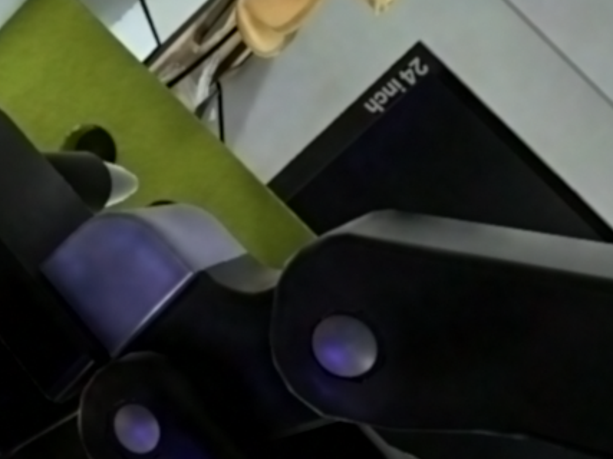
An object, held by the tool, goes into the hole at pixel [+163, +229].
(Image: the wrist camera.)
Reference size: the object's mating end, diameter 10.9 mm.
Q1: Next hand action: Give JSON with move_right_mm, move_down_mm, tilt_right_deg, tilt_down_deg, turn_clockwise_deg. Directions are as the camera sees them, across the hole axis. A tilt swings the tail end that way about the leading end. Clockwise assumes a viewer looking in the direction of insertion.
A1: {"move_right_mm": 5.6, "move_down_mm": 10.3, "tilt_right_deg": 20, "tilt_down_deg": 0, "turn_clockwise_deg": 0}
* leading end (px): [130, 183]
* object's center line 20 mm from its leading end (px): [77, 186]
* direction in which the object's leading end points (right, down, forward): [0.42, -0.04, 0.91]
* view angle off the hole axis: 7°
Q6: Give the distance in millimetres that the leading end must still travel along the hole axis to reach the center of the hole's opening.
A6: Can't tell exactly when looking along the axis: roughly 11 to 27 mm. A side view would settle it.
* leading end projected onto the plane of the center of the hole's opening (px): [138, 181]
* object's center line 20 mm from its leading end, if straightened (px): [115, 186]
